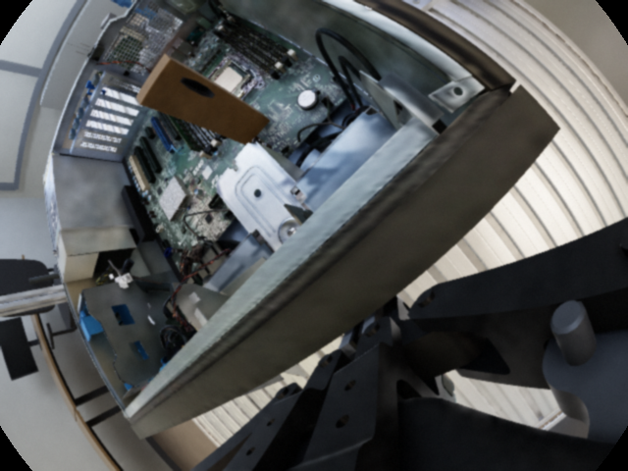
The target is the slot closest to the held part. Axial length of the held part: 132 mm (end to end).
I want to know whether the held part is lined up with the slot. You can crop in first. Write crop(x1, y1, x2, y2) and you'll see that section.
crop(140, 40, 360, 260)
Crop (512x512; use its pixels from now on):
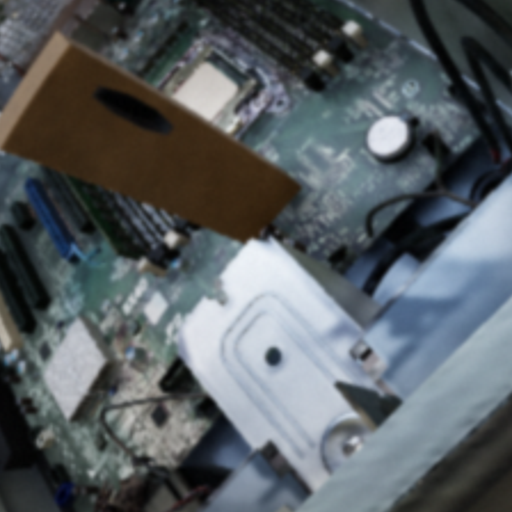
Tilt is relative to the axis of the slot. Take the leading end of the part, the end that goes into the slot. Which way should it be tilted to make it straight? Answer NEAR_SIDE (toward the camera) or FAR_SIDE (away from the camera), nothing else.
NEAR_SIDE
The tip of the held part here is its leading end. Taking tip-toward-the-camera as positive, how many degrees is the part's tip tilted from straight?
-6 degrees
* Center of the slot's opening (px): [135, 111]
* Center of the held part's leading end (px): [369, 391]
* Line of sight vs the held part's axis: 66 degrees
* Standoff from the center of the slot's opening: 130.7 mm
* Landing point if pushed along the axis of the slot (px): [127, 119]
